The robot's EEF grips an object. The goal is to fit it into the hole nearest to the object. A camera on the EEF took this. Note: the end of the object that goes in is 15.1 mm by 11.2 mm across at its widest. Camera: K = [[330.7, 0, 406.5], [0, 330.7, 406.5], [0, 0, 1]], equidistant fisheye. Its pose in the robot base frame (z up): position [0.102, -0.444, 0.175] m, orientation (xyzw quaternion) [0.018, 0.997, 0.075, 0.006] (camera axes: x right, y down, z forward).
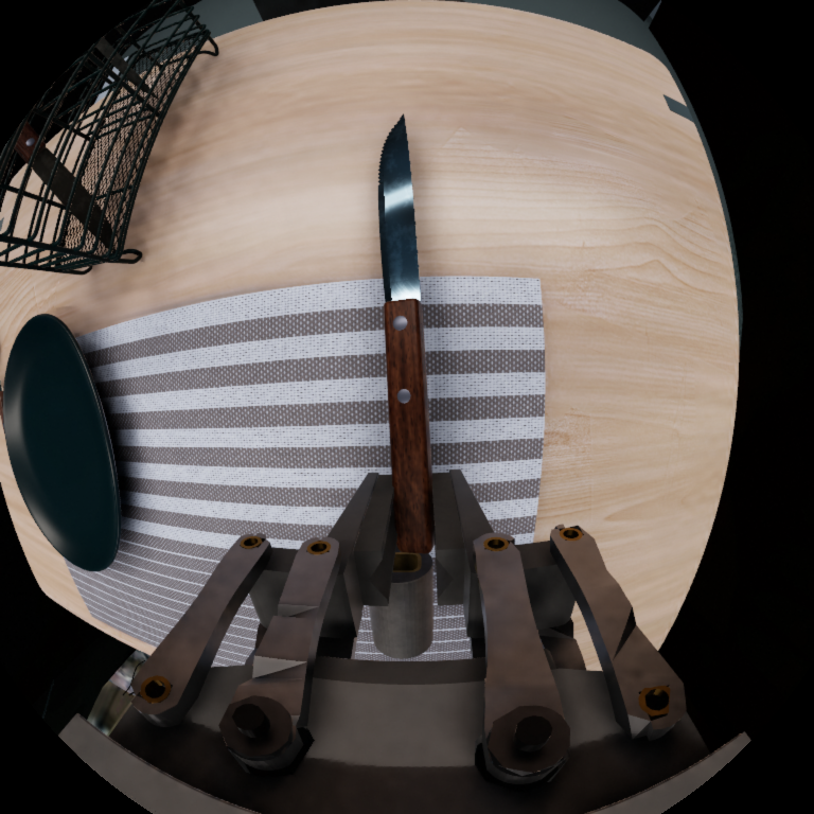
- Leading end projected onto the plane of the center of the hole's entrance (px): (416, 561)
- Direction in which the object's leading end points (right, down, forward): [0.05, 1.00, 0.01]
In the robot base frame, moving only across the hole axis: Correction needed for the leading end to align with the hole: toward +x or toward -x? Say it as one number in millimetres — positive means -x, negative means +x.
-7.6
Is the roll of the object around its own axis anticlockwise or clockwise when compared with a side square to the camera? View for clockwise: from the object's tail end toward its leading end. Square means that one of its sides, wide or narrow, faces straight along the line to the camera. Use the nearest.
Clockwise
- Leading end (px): (416, 550)
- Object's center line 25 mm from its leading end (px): (413, 493)
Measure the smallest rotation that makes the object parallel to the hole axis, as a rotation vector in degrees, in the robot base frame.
[-8, 0, -1]
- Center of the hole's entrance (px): (398, 562)
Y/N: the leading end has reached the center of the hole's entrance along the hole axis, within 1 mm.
No
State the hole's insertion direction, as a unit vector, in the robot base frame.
[0.00, 1.00, 0.00]
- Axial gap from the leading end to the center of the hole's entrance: 5.6 mm
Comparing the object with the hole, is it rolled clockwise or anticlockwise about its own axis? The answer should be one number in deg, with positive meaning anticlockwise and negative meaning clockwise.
-14
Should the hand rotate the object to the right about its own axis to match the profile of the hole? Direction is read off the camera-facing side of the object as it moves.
Yes
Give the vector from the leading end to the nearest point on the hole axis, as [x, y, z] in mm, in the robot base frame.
[7.6, 0.0, 0.2]
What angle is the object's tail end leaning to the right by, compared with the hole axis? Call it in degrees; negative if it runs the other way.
-1
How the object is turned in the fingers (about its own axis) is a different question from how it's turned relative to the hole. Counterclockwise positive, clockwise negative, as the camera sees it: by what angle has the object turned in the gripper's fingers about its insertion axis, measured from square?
-13°
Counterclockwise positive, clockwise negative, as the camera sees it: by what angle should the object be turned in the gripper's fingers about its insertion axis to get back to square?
13°
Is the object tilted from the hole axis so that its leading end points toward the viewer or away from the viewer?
Toward
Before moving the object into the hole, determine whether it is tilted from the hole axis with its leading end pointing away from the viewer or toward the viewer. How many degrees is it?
8° toward
